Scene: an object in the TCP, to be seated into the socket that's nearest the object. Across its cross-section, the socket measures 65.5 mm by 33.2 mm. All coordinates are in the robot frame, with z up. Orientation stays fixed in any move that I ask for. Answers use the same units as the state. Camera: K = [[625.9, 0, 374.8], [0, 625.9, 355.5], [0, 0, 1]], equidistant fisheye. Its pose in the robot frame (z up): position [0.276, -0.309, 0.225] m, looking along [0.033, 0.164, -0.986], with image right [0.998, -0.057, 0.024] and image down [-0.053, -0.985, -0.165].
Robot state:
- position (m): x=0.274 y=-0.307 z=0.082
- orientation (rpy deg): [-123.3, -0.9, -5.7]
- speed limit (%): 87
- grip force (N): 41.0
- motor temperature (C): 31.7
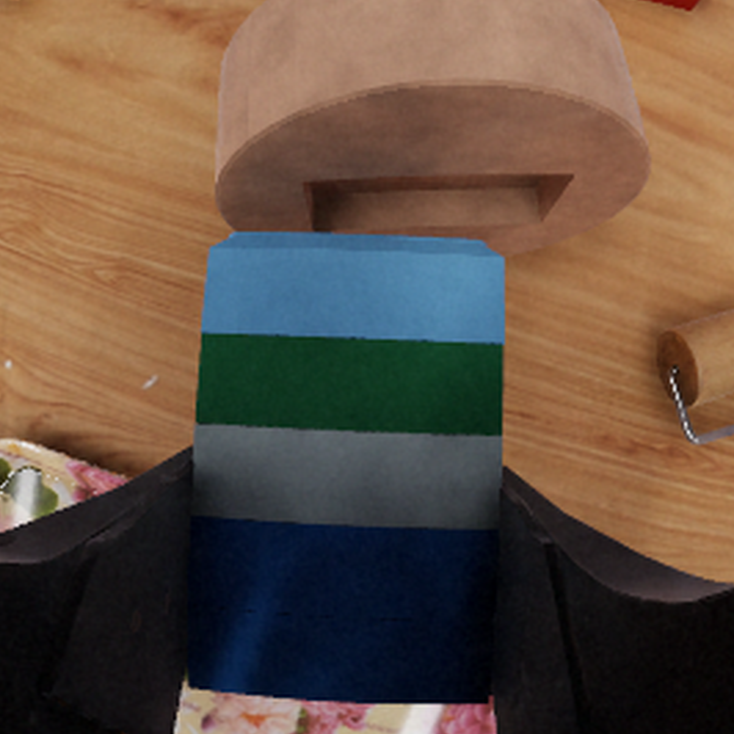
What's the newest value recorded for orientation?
[-123.3, -0.9, -5.7]
